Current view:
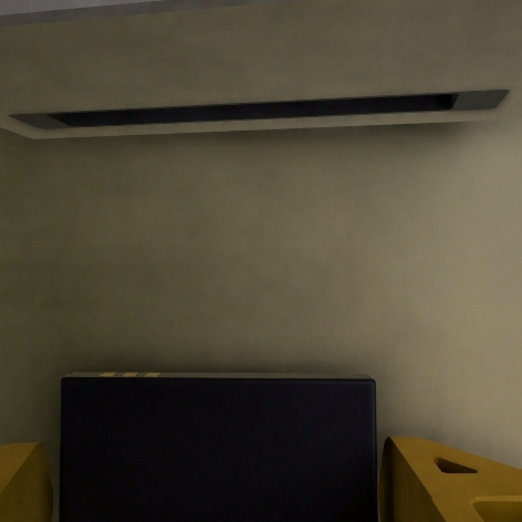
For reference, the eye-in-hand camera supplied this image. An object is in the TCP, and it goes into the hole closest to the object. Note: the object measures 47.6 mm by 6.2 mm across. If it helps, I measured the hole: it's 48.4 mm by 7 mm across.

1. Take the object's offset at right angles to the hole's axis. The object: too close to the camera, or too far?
Too far
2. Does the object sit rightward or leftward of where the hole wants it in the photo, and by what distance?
Leftward, 3.2 mm
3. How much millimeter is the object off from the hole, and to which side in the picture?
3.2 mm to the left
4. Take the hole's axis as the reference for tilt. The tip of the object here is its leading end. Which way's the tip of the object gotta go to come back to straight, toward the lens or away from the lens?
Toward
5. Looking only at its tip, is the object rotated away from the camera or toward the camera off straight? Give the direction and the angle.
Away from the camera, 2°
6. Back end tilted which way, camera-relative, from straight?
Toward the camera.
